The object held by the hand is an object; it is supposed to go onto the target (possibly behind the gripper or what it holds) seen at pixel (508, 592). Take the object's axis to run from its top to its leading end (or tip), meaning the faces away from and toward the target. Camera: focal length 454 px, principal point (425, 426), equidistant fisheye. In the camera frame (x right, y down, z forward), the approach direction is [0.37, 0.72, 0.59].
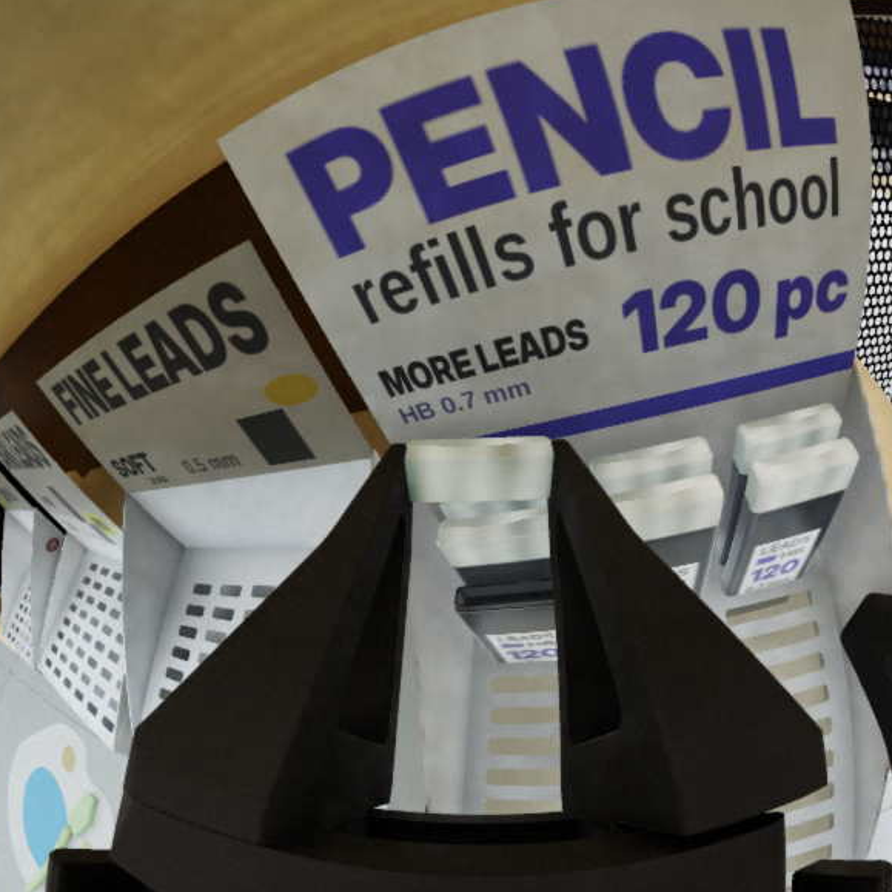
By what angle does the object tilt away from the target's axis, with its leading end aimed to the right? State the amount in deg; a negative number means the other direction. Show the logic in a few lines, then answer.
Leading end at (479, 490)
10 mm back along its center line: (478, 454)
If it were straight, that would be at (466, 461)
The difference has a component of 14.4 px to the right
At about 4.69 px/mm, that's 14.4 / 4.69 = 3.1 mm
Its top leans asin(3.1 / 10) = 18° that way, so its leading end points to the left
Answer: -18
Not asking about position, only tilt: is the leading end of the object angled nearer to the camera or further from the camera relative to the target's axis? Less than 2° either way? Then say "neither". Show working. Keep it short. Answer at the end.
Leading end at (479, 490)
10 mm back along its center line: (478, 454)
If it were straight, that would be at (466, 461)
The difference has a component of 2.8 px further from the camera
At about 3.18 px/mm, that's 2.8 / 3.18 = 0.9 mm
Its top leans asin(0.9 / 10) = 5° that way, so its leading end points nearer to the camera
Answer: Nearer
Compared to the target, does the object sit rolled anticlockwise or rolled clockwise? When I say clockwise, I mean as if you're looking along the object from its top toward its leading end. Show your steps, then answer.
Across its leading end, its midline runs from (409, 492) to (549, 488)
Matched to the target, that would run from (411, 487) to (550, 493)
So it's rolled about 6° anticlockwise
Answer: Anticlockwise
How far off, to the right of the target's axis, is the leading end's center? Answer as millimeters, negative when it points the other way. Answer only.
4.5
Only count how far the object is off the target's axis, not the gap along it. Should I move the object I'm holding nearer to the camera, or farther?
I should move it nearer.
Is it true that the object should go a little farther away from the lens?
No
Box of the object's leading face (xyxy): [407, 477, 552, 503]
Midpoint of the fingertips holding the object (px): (479, 459)
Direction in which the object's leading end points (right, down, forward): [0.09, 0.86, 0.50]
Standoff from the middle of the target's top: 32.6 mm
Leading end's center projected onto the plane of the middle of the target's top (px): (512, 562)
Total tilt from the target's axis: 19°
